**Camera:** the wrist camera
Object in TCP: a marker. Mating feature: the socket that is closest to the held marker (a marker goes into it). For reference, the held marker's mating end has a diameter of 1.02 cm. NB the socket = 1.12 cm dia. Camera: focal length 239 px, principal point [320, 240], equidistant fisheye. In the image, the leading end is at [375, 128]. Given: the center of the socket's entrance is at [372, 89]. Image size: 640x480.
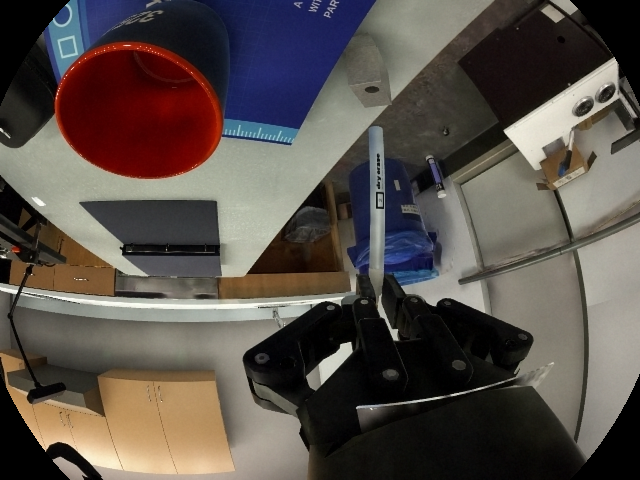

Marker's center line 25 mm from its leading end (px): [376, 160]
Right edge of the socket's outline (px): [379, 89]
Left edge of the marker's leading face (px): [368, 128]
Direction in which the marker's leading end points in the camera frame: [0.01, -1.00, -0.05]
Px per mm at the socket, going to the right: 1.3
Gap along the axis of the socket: 33.7 mm
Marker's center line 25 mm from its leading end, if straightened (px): [377, 161]
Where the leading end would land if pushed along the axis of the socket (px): [372, 88]
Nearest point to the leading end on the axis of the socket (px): [375, 129]

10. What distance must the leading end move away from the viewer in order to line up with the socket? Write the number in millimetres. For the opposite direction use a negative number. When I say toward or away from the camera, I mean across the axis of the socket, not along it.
1.6

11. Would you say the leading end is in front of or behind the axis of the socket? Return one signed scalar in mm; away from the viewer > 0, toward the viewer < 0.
-1.6

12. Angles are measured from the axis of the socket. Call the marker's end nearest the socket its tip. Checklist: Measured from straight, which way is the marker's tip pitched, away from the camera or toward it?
The tip is pitched 5° away from the camera.

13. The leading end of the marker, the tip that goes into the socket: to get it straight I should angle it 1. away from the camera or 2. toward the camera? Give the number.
2

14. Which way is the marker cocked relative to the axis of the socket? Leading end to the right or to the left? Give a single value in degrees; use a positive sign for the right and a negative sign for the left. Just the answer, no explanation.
0
